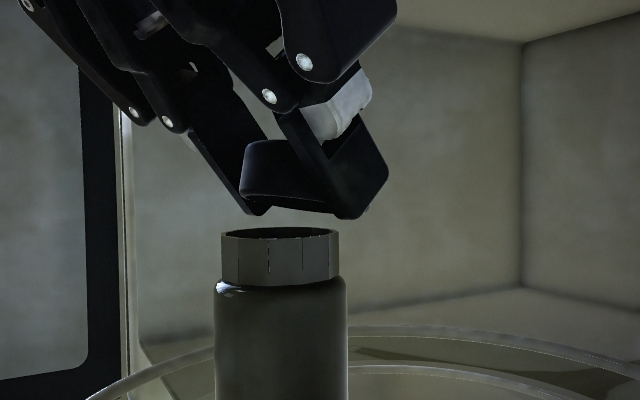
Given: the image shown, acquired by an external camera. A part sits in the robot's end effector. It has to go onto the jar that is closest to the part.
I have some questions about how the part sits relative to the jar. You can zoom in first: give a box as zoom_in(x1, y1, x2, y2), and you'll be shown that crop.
zoom_in(180, 70, 450, 340)
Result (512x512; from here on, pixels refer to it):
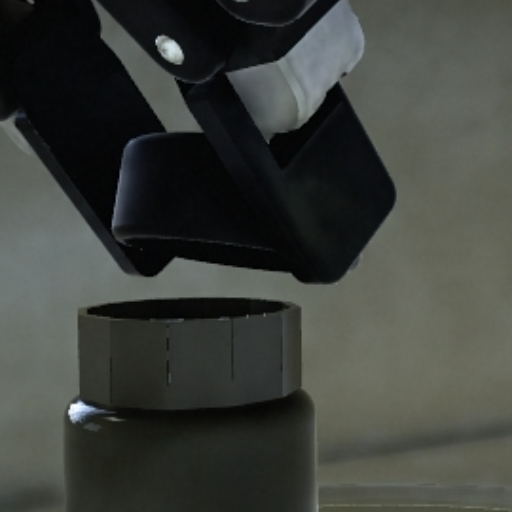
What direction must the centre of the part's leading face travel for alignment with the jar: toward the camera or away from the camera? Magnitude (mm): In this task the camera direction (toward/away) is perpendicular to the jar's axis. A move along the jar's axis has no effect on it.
Hard to tell from this view: probably between 16 mm toward and 3 mm toward. A closer look or another angle would help.
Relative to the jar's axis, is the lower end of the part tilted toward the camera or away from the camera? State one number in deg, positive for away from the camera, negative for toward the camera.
-9
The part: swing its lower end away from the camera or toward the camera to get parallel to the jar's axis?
away
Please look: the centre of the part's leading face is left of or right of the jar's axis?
right
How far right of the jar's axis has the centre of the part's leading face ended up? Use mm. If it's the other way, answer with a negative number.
+8
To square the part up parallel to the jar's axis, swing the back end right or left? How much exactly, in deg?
left, 9°
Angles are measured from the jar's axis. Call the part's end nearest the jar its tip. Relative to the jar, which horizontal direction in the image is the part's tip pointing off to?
Left
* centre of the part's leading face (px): (234, 257)
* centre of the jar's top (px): (188, 307)
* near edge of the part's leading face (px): (241, 244)
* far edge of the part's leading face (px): (229, 267)
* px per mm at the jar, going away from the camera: 0.6
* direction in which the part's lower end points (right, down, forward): [-0.13, 0.99, -0.11]
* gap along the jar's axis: 8 mm
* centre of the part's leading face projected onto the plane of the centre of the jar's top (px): (235, 302)
